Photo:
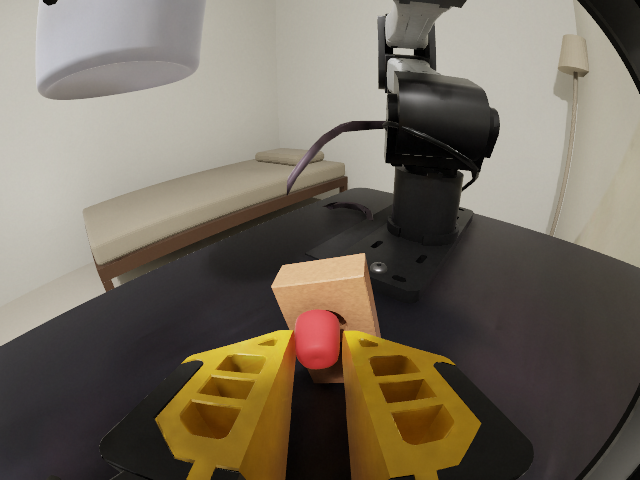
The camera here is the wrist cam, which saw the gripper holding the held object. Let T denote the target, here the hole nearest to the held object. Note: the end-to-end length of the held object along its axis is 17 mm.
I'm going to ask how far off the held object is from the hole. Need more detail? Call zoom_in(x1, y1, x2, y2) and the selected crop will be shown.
zoom_in(240, 270, 350, 380)
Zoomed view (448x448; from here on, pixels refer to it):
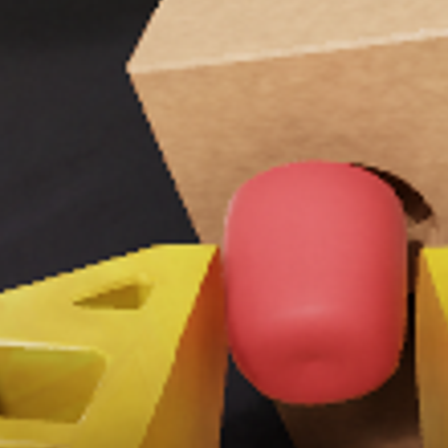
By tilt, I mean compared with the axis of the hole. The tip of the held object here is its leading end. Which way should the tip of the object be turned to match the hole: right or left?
Right
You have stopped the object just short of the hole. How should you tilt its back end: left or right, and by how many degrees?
Left, 9°
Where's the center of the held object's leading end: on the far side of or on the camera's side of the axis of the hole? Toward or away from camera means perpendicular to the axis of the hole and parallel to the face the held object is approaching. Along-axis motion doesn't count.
camera's side
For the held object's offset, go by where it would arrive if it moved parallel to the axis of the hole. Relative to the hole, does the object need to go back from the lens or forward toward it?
Back from the lens, 4 mm.
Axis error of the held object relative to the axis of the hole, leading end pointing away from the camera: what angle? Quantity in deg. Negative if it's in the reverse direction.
-2
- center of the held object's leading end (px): (316, 219)
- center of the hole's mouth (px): (343, 237)
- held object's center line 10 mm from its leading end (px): (315, 305)
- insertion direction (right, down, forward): [0.16, -0.44, 0.88]
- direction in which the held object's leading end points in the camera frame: [0.00, -0.50, 0.87]
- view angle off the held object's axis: 47°
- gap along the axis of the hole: 2 mm
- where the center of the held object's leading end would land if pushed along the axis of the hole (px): (320, 204)
